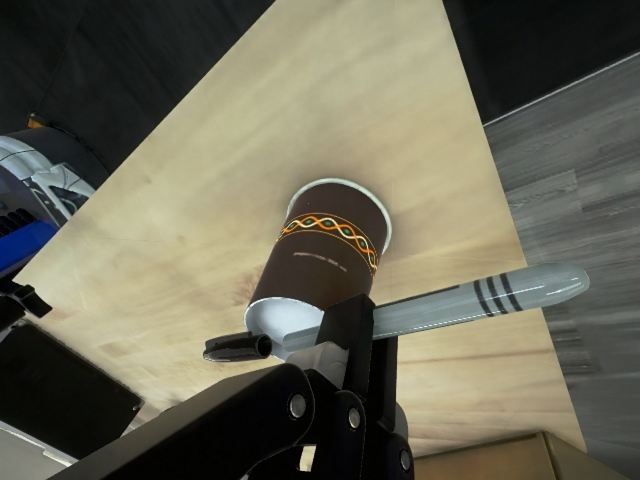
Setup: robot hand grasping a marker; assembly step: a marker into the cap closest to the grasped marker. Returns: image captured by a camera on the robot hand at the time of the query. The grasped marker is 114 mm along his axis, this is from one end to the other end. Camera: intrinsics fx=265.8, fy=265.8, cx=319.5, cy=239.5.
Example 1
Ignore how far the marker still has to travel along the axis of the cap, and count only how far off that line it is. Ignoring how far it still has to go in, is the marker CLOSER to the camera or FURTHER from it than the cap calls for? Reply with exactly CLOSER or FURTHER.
CLOSER

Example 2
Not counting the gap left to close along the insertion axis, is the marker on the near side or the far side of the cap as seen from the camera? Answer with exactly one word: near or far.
near

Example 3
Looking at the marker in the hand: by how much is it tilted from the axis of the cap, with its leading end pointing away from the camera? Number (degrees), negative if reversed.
10

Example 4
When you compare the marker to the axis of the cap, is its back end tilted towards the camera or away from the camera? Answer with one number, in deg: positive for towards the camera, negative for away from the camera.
10

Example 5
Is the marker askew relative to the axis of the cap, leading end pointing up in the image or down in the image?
Down

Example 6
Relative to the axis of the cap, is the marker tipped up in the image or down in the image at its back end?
Up

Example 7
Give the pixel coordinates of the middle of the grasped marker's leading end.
[289, 342]

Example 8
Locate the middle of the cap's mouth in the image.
[264, 346]

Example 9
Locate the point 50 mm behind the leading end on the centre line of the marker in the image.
[372, 323]

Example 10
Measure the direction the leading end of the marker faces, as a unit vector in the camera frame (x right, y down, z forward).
[-0.71, 0.38, 0.59]

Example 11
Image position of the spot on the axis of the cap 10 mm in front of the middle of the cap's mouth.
[278, 344]

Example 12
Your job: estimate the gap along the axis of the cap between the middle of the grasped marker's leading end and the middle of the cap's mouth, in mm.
19.7 mm

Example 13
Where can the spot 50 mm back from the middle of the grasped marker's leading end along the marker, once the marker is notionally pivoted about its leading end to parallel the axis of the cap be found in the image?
[383, 329]

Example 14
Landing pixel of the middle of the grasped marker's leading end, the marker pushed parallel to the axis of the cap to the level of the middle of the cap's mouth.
[261, 346]
